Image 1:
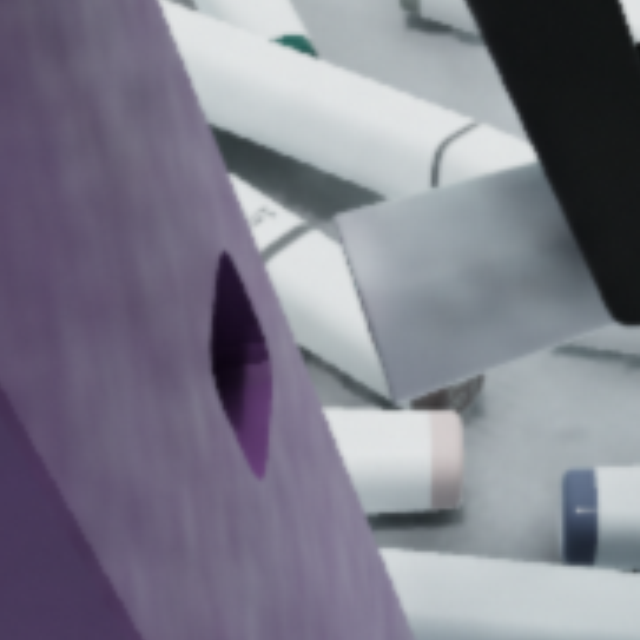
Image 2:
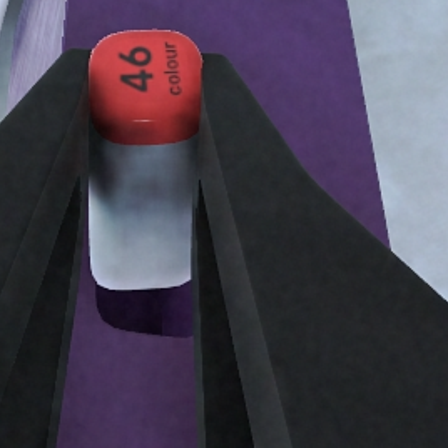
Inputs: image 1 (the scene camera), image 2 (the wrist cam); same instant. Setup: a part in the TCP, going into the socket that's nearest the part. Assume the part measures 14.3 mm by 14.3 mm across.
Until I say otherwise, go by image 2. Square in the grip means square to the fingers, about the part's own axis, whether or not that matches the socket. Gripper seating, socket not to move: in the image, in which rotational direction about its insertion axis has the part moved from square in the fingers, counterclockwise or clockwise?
Counterclockwise
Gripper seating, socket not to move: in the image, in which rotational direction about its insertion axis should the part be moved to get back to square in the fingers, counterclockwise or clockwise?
Clockwise
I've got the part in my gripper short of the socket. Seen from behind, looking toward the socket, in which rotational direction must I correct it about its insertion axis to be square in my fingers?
Clockwise
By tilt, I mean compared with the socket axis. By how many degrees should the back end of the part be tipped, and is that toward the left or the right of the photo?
15°, toward the right.
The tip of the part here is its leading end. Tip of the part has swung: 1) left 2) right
2
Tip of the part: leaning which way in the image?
Right
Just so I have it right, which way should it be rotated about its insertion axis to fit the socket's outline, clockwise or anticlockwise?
Clockwise
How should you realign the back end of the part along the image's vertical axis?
Tilt it down
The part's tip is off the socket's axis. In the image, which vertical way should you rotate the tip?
Up
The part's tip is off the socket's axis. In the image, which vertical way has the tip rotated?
Down
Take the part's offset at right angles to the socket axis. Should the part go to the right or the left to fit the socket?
It should go to the right.
